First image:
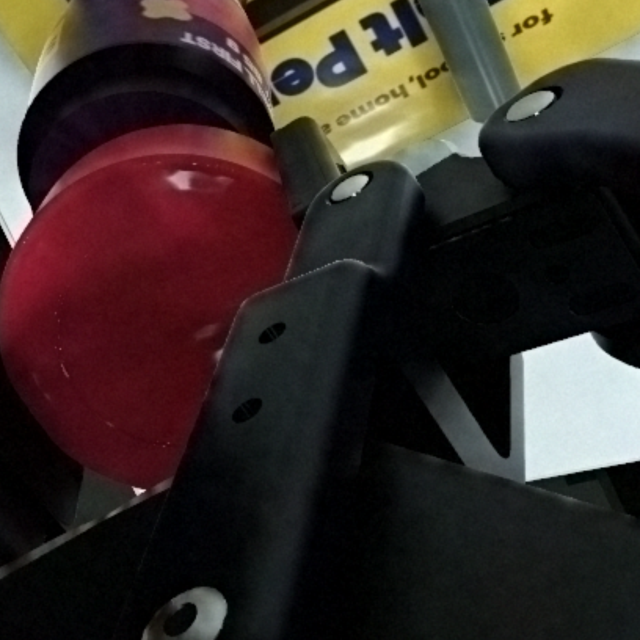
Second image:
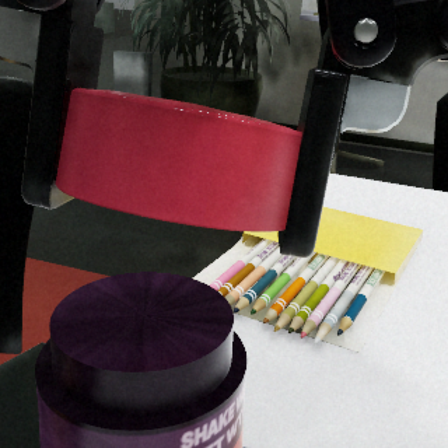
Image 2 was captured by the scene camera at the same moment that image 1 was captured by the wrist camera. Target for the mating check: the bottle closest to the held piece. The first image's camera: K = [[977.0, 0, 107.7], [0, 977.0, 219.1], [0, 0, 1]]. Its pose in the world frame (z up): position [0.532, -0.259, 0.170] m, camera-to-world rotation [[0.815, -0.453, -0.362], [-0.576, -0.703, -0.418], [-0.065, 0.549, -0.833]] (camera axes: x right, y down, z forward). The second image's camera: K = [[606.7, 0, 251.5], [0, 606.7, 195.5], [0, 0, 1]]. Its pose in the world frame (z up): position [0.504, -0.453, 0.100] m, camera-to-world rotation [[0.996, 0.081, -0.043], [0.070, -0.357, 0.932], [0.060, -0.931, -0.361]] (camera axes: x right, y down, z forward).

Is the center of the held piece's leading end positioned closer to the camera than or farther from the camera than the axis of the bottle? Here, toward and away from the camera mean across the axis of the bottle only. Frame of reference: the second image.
Closer
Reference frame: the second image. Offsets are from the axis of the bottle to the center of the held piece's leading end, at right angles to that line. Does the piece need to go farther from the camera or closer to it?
Farther from the camera, by 3.0 mm.
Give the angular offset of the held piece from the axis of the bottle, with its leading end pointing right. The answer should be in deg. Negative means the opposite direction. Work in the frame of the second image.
-10
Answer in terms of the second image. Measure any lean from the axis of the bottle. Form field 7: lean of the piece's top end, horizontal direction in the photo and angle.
Right, 10°
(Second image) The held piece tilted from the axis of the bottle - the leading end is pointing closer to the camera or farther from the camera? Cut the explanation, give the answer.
Closer
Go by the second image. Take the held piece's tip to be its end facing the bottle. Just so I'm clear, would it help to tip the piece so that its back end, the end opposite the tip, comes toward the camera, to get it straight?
Yes
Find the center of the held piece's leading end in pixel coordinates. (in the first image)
[183, 283]
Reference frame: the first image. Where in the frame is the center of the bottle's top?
[144, 197]
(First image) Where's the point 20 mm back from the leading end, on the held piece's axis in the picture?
[175, 335]
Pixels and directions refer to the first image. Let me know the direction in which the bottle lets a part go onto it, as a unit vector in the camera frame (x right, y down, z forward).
[0.07, -0.55, 0.83]
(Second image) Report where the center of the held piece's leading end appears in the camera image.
[175, 203]
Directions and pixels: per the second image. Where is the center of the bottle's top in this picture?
[143, 315]
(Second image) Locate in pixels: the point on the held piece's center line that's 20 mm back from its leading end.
[192, 111]
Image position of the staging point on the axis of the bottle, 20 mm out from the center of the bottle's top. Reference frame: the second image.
[143, 237]
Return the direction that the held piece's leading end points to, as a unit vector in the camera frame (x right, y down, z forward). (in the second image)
[-0.19, 0.98, 0.10]
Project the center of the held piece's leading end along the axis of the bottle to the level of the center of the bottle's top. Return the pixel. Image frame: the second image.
[173, 321]
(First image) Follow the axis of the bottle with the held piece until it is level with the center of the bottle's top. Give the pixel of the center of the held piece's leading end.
[183, 184]
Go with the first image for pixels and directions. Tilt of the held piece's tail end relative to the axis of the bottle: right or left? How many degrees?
Left, 4°
